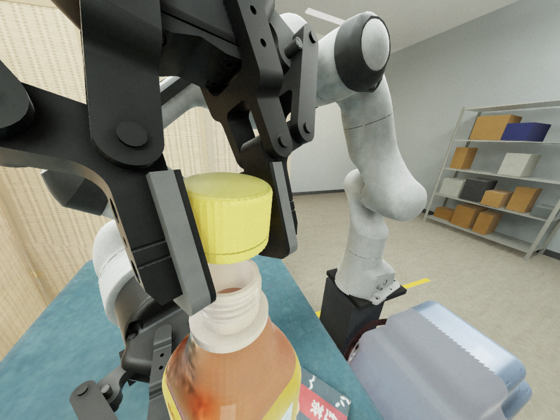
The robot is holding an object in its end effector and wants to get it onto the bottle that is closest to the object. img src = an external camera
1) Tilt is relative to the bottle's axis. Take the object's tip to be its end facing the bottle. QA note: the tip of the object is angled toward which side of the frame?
Left
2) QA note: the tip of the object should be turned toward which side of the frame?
Right
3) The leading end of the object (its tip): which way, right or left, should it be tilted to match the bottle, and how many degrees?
Right, 3°
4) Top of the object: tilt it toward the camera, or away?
Away
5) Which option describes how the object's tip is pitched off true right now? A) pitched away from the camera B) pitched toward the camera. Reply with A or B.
A
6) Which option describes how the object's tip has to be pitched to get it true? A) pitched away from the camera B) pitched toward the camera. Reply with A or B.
B
